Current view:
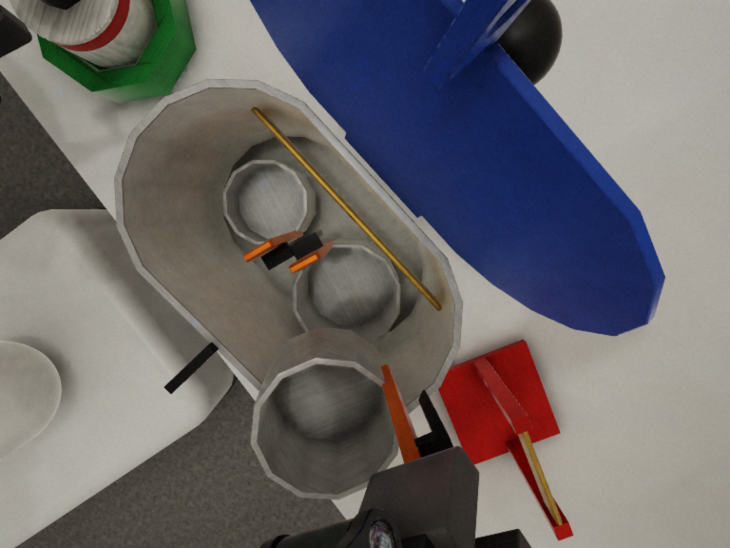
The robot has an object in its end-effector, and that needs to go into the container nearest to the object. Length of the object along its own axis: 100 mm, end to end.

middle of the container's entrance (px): (346, 297)
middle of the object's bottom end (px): (328, 385)
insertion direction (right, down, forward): [0.02, -0.15, 0.99]
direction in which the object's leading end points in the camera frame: [-0.07, -0.14, 0.99]
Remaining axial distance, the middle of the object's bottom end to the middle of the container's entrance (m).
Unclear from nearly end-on: roughly 0.0590 to 0.0840 m. A side view would settle it.
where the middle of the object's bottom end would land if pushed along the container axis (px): (341, 334)
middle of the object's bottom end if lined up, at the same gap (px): (334, 335)
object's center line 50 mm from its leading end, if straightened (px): (310, 457)
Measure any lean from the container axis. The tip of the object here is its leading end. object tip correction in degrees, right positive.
5
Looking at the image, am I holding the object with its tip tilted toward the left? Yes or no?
Yes
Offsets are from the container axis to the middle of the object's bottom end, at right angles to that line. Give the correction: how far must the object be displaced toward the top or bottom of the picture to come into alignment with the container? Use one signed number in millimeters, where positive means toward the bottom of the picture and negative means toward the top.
-20.2 mm
